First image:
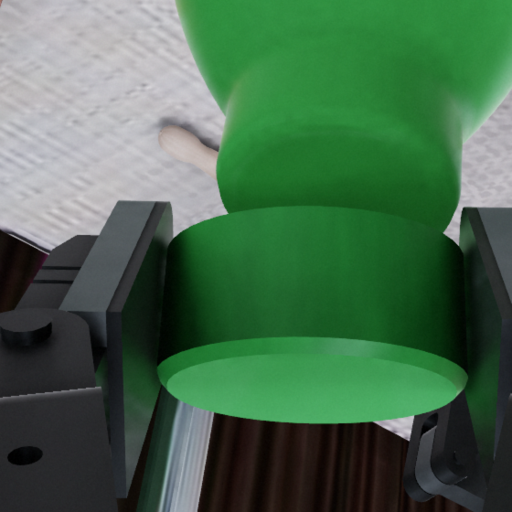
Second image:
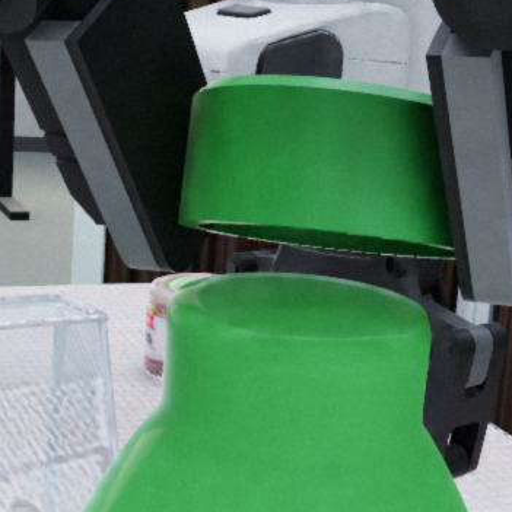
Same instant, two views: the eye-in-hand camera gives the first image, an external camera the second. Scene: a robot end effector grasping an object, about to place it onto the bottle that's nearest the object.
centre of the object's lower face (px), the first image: x=315, y=262
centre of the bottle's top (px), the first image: x=336, y=198
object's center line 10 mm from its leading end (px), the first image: x=313, y=334
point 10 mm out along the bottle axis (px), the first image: x=329, y=259
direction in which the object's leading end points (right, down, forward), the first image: [0.02, -0.88, 0.47]
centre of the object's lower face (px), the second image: x=334, y=241
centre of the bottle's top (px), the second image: x=302, y=303
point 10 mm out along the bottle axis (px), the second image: x=309, y=227
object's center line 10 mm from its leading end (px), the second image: x=342, y=165
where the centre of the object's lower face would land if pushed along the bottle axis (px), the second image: x=328, y=299
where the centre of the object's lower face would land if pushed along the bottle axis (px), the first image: x=321, y=215

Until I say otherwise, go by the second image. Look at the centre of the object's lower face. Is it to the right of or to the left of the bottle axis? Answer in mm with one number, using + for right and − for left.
3.3

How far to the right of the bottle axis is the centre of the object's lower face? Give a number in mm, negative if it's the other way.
3.3

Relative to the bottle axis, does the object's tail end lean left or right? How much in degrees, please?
1° right

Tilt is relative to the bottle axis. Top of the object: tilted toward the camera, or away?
Away

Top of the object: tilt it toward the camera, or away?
Toward

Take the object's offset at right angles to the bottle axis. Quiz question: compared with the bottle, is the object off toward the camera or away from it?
Away from it

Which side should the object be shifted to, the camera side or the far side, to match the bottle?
The camera side, 3.1 mm.

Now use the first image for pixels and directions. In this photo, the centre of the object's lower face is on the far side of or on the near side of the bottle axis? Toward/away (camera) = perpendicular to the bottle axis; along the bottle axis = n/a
far side

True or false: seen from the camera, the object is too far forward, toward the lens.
False

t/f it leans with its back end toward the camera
false
